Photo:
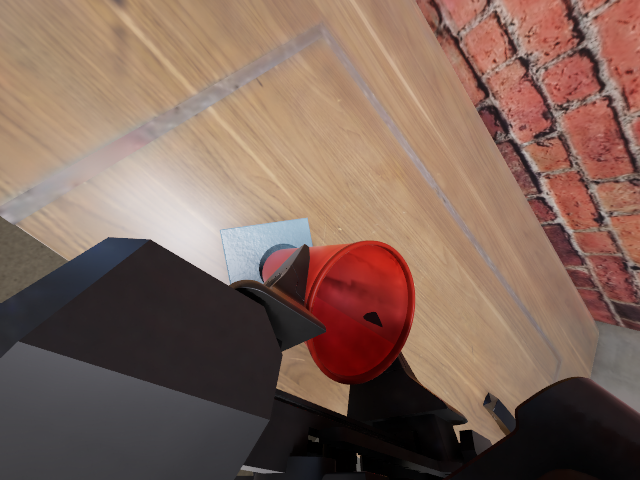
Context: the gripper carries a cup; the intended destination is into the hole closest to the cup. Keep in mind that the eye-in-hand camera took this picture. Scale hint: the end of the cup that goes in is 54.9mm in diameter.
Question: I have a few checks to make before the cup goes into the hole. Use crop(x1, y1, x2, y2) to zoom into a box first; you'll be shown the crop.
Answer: crop(190, 200, 400, 410)
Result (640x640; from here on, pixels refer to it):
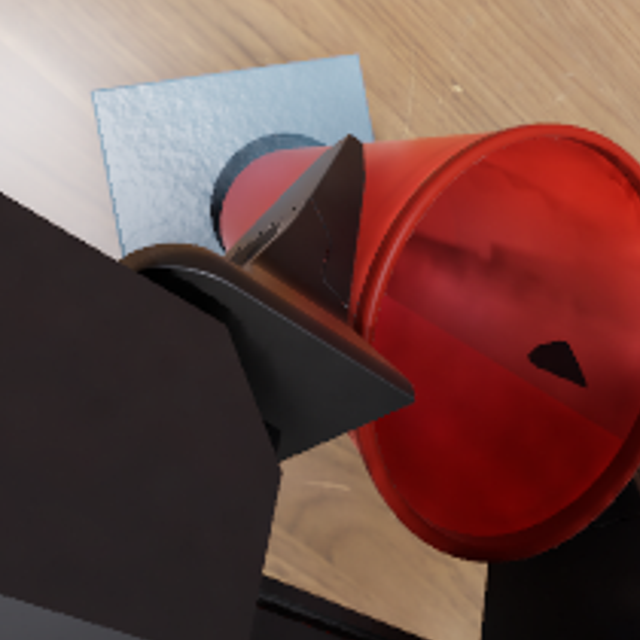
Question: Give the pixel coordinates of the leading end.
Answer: [289, 217]
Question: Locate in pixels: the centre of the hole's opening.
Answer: [286, 205]
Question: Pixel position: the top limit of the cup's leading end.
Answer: [291, 148]
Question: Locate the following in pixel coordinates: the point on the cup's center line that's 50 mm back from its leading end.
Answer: [344, 242]
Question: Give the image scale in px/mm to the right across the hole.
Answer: 2.5
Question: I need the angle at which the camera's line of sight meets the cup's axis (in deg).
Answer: 21°
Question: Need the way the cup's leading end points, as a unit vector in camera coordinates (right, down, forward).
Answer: [-0.49, -0.01, 0.87]
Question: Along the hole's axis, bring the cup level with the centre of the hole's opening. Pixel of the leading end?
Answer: [283, 214]
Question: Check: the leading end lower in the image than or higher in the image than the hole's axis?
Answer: Lower
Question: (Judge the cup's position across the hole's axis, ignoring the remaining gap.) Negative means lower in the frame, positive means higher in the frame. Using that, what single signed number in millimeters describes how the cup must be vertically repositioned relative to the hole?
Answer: +3 mm
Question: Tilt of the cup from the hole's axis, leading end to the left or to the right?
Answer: Left
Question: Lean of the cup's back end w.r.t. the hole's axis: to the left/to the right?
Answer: Right
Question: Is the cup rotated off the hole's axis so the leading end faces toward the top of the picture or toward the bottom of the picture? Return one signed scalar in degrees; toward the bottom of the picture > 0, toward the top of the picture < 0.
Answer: -4
